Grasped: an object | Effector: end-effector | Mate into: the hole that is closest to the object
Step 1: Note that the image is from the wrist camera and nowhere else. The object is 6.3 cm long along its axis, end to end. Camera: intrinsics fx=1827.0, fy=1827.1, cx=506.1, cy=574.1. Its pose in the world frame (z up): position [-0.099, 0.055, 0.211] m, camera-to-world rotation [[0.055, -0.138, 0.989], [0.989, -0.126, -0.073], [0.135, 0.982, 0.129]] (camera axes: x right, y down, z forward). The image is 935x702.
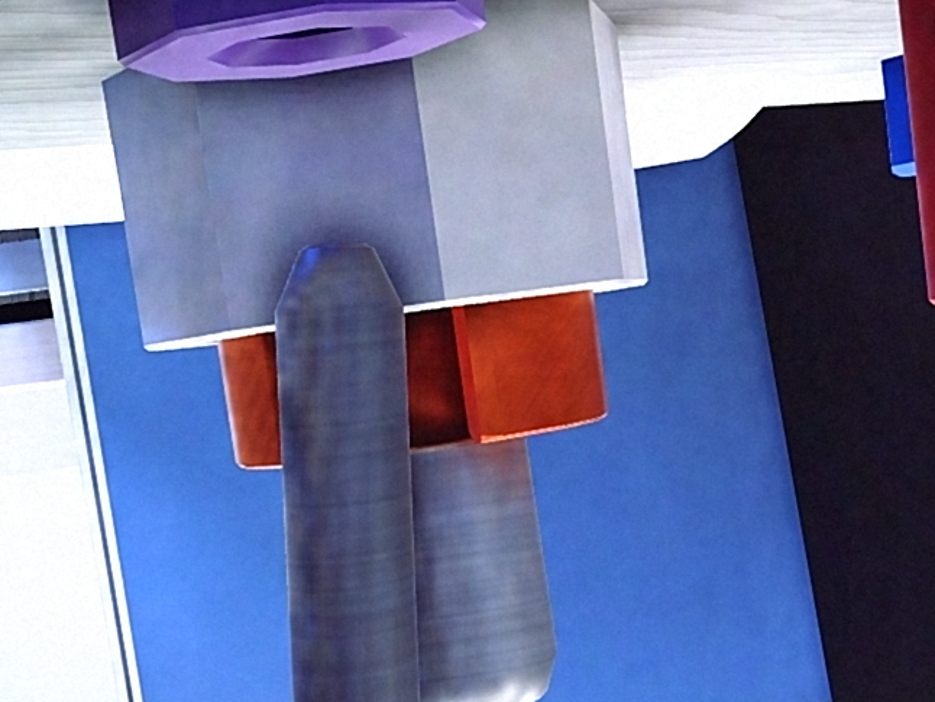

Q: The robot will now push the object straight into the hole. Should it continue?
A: No. Tilt the object's tail end 5.9° right, pivoting on its leading end. Shift the object 1.7 mm closer to the camera. Then slide it straight in.

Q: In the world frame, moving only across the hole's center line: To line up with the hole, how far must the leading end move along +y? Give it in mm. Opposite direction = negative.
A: 0.1

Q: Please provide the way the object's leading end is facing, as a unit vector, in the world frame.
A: [0.04, 0.10, -0.99]

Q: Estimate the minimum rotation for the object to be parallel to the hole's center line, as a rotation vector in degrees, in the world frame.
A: [-6, 3, 0]

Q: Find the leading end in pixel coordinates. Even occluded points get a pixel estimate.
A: [336, 245]

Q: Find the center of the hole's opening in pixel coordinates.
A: [305, 47]

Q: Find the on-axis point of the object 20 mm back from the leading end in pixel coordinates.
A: [352, 612]

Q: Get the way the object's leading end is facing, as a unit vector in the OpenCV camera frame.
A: [-0.04, -1.00, -0.09]

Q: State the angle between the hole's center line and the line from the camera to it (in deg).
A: 80.7°

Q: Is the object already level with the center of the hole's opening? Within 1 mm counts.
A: no

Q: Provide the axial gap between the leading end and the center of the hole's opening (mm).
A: 10.2 mm

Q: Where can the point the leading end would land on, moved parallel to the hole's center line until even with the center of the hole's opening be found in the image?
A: [308, 52]
